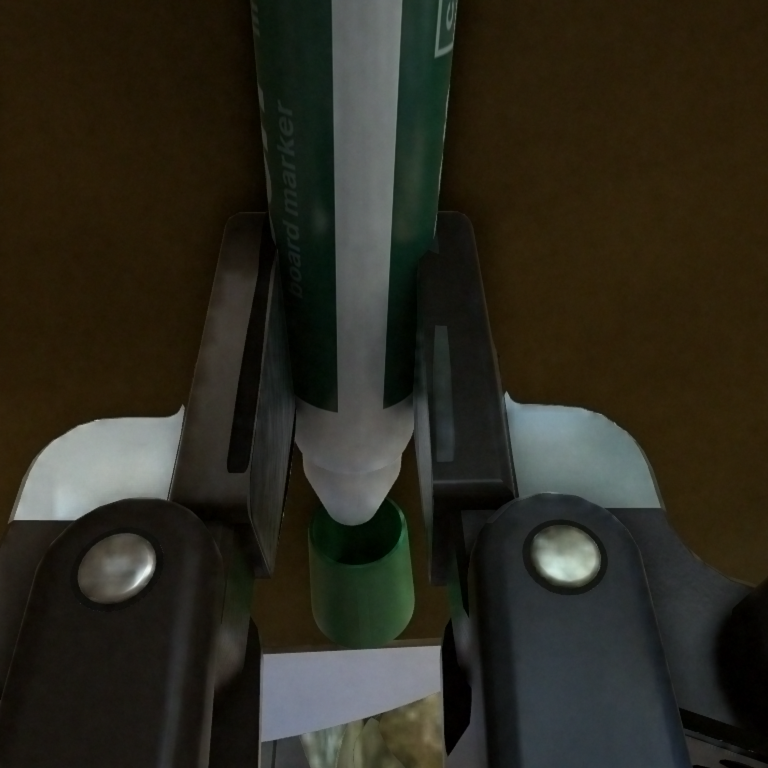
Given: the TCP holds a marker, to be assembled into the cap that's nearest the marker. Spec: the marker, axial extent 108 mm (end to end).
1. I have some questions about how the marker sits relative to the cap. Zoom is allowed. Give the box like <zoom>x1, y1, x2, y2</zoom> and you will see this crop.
<zoom>190, 290, 570, 670</zoom>
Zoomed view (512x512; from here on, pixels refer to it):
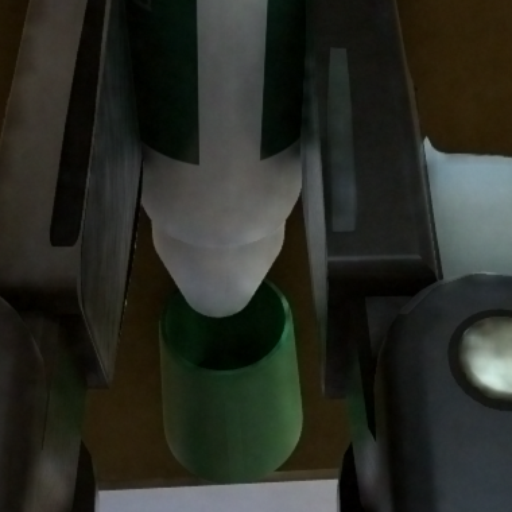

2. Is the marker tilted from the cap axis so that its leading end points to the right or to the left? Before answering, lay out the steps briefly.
Leading end at [218, 289]
30 mm back along its center line: [219, 89]
If it were straight, that would be at [201, 89]
The difference has a component of 18.0 px to the right
At about 10.58 px/mm, that's 18.0 / 10.58 = 1.7 mm
Its back end leans asin(1.7 / 30) = 3° that way, so its leading end points to the left
Answer: Left

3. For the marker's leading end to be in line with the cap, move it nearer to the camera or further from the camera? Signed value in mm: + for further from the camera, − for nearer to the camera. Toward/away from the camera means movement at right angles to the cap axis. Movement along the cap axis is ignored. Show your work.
Leading end at [218, 289], cap at [225, 318]
Gap along the axis ≈ 5.4 mm
Pushed straight in, it lands at [220, 317]
Its miss has a component of 1.4 px further from the camera
Scale that way ≈ 6.75 px/mm
Offset = 1.4 / 6.75 = 0.2 mm
Answer: -0.2
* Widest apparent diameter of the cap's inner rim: 121 px
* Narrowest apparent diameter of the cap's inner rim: 99 px
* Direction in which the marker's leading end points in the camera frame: [-0.04, 0.76, 0.65]
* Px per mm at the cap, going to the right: 8.2
